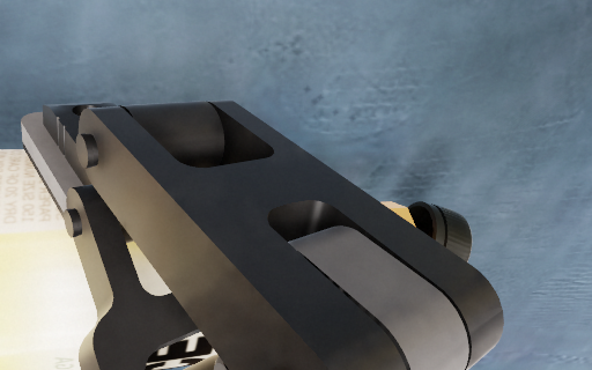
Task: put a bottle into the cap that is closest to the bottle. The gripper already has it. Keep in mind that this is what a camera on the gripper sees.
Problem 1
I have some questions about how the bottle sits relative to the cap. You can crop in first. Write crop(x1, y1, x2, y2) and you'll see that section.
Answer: crop(340, 170, 460, 290)
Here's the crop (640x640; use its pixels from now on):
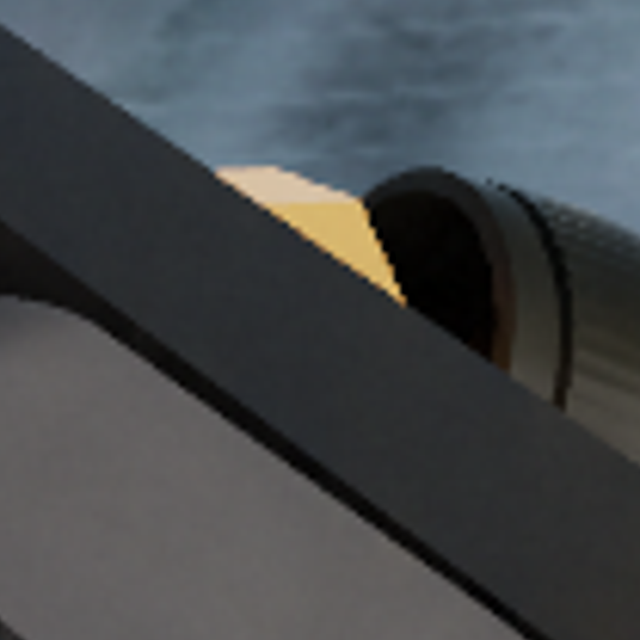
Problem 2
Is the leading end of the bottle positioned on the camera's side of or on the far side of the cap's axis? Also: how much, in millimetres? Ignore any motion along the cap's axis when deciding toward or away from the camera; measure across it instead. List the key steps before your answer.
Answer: Leading end at [296, 335], cap at [384, 360]
Gap along the axis ≈ 7.5 mm
Pushed straight in, it lands at [384, 358]
Its miss has a component of 0.5 px away from the camera
Scale that way ≈ 7.76 px/mm
Offset = 0.5 / 7.76 = 0.1 mm
Final answer: far side, 0.1 mm
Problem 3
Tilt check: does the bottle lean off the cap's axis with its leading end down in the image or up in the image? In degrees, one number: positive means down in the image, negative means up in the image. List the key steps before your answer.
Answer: Leading end at [296, 335]
10 mm back along its center line: [183, 345]
If it were straight, that would be at [175, 304]
The difference has a component of 37.3 px down in the image
At about 14.3 px/mm, that's 37.3 / 14.3 = 2.6 mm
Its back end leans asin(2.6 / 10) = 15° that way, so its leading end points up in the image
Final answer: -15
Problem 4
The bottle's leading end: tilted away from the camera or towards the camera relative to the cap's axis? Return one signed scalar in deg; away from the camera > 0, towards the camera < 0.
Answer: 10
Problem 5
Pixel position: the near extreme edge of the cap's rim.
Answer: [488, 386]
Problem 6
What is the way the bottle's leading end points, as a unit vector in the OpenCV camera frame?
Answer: [0.89, -0.02, 0.46]
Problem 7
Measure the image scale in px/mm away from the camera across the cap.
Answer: 7.8
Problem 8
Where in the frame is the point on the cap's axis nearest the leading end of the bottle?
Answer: [296, 337]
